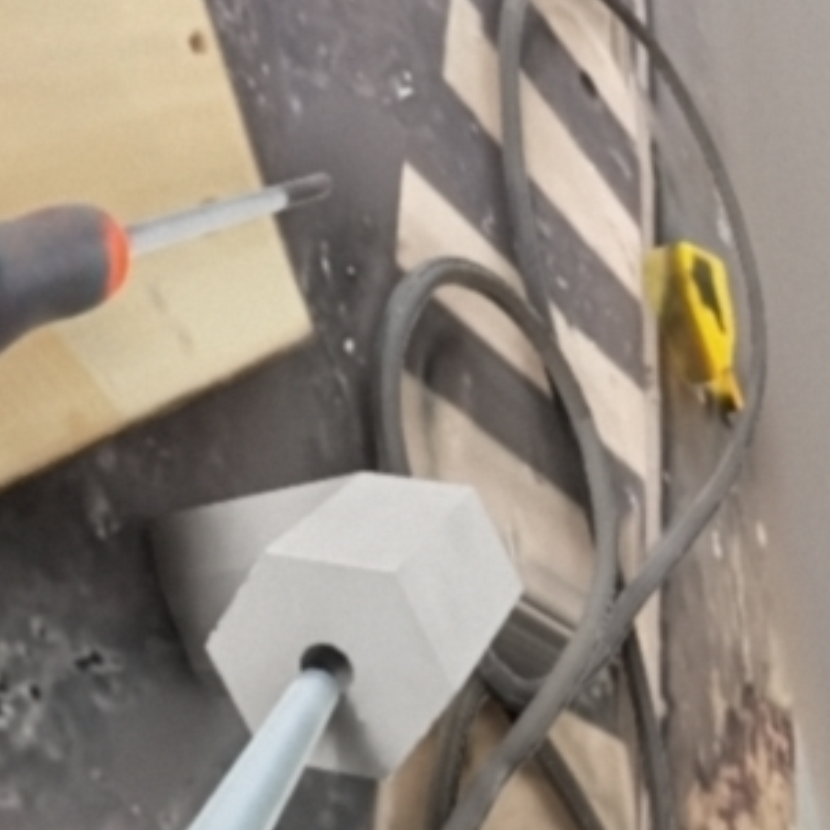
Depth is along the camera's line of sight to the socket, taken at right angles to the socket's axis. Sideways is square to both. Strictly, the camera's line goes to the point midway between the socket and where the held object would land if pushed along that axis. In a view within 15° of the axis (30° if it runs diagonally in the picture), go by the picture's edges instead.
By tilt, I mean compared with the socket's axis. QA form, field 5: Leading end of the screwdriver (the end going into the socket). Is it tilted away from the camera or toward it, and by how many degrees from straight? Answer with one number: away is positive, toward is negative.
16°
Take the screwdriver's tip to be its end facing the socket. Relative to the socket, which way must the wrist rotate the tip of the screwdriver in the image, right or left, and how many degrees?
Right, 4 degrees
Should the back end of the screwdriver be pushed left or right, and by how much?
Left, 4°
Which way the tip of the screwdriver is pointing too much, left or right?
It points too much to the left.
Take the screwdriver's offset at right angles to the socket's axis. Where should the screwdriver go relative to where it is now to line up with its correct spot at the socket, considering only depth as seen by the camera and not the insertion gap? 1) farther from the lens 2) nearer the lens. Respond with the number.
2
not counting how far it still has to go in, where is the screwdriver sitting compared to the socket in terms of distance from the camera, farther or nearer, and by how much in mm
farther, 1.9 mm
